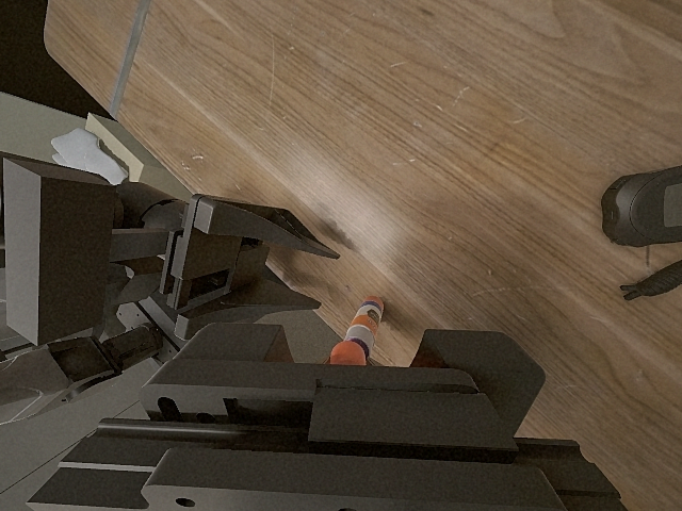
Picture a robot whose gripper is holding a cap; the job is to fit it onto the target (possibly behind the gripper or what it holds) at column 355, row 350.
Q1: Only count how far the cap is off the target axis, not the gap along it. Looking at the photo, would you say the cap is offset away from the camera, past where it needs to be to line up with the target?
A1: Yes
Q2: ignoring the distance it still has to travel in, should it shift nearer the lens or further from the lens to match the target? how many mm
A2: nearer the lens, 2 mm
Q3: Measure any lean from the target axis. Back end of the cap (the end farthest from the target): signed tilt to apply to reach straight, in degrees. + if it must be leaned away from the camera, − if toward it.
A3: 9°
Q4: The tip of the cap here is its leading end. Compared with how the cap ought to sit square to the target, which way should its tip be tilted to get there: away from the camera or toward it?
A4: Toward it
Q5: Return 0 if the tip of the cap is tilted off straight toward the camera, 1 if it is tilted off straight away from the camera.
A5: 1
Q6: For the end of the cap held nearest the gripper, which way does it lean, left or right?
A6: right
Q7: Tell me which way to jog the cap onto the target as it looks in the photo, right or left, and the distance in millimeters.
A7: Right, 4 millimeters
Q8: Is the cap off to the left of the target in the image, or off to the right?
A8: It's off to the left.
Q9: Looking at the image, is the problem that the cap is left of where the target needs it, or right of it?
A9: It's left of it.
